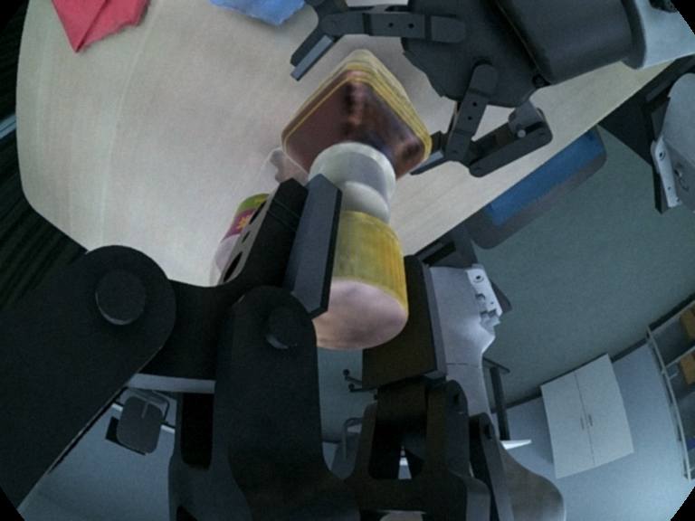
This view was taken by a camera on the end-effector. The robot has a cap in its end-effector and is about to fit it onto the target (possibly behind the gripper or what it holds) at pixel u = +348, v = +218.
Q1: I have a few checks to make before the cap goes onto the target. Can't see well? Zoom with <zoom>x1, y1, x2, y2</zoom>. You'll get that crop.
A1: <zoom>200, 150, 440, 390</zoom>
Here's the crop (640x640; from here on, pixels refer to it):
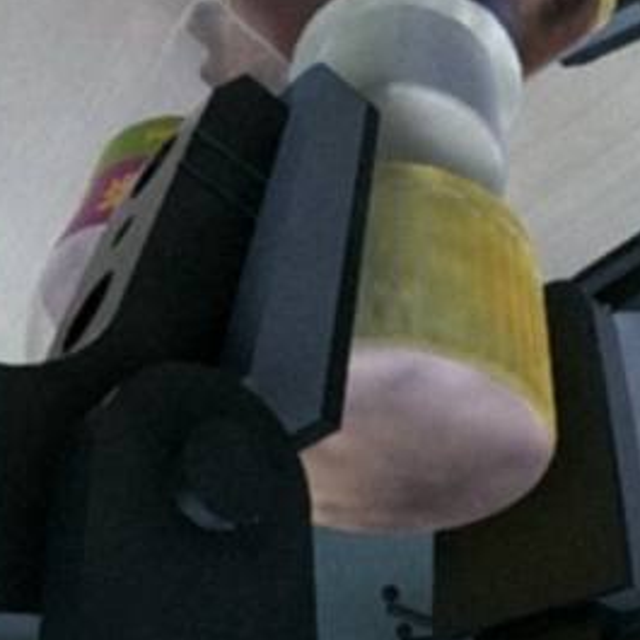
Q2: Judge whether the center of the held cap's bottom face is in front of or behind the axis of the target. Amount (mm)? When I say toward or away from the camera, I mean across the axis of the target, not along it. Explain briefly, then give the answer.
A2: Leading end at (388, 282), target at (396, 181)
Gap along the axis ≈ 12.4 mm
Pushed straight on, it lands at (395, 207)
Its miss has a component of 26.4 px away from the viewer
Scale that way ≈ 6.65 px/mm
Offset = 26.4 / 6.65 = 4.0 mm
Final answer: behind, 4.0 mm
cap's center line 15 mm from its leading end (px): (381, 395)
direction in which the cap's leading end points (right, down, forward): [0.04, -0.72, 0.70]
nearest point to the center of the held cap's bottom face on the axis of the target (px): (389, 255)
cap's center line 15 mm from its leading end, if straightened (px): (378, 395)
